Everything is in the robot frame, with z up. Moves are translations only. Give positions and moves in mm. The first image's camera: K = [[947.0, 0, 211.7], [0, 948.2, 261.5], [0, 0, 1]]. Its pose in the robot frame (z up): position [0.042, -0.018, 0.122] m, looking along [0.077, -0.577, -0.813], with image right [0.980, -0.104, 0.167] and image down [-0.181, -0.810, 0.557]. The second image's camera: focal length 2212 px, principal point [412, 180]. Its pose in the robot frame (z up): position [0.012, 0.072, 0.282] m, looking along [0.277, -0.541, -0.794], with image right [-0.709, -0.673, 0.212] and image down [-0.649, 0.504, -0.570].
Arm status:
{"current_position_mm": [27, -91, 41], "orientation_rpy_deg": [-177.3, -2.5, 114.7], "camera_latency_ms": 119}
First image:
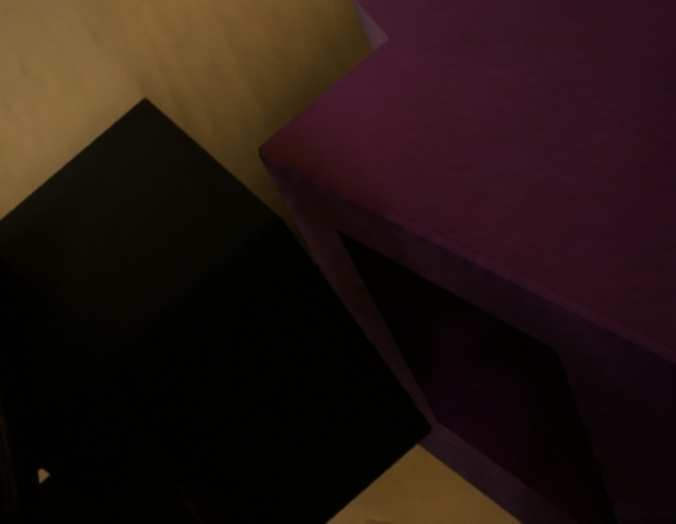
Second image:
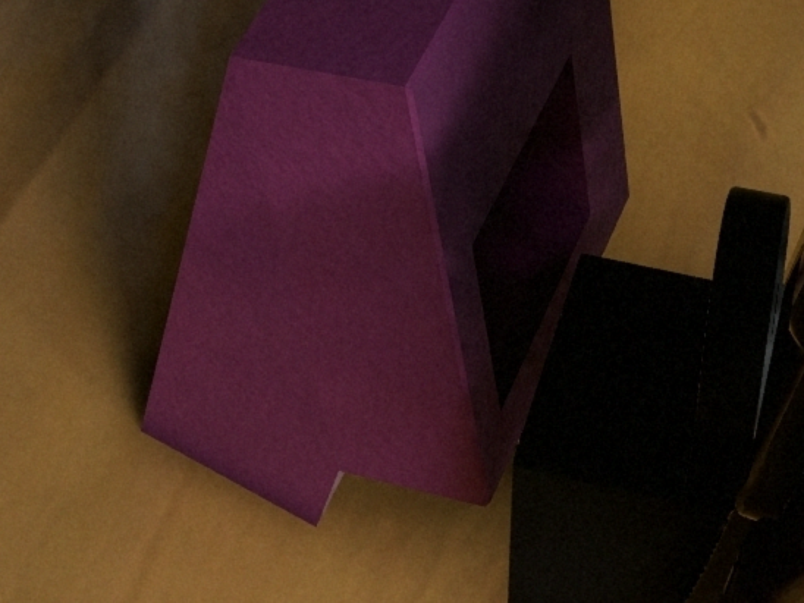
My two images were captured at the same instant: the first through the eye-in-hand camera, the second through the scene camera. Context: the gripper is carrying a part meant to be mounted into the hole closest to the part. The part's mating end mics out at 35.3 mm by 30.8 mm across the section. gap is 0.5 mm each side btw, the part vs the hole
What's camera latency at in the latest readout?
119 ms
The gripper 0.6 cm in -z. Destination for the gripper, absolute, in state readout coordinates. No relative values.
[27, -91, 35]
